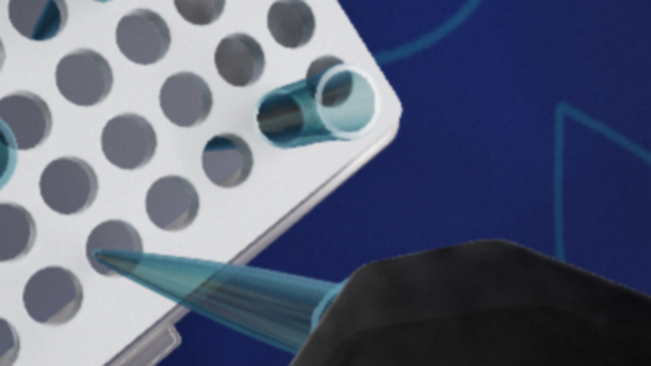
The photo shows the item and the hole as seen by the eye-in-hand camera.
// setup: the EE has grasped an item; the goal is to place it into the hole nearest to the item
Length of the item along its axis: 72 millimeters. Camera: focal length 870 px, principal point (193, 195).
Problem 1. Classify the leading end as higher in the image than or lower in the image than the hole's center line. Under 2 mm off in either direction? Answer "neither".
neither
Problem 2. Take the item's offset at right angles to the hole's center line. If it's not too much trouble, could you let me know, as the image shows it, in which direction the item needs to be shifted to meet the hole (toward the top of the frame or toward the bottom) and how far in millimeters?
Toward the top of the frame, 0.8 mm
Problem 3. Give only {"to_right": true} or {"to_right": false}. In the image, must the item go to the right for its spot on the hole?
{"to_right": true}
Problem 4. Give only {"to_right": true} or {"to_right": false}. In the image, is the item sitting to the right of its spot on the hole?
{"to_right": false}
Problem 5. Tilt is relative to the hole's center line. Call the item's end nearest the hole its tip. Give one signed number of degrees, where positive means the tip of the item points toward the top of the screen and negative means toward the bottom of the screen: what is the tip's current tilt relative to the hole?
6
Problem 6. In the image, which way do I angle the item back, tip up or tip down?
Tip down
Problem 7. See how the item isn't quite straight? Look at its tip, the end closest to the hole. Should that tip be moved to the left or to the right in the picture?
Right
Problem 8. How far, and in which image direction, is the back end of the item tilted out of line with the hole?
10° to the right
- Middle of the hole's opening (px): (114, 248)
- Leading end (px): (96, 254)
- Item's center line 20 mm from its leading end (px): (167, 275)
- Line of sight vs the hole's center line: 16 degrees
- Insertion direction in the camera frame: [-0.35, 0.04, 0.93]
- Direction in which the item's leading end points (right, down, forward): [-0.50, -0.06, 0.86]
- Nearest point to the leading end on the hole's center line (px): (114, 248)
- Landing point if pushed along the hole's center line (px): (96, 254)
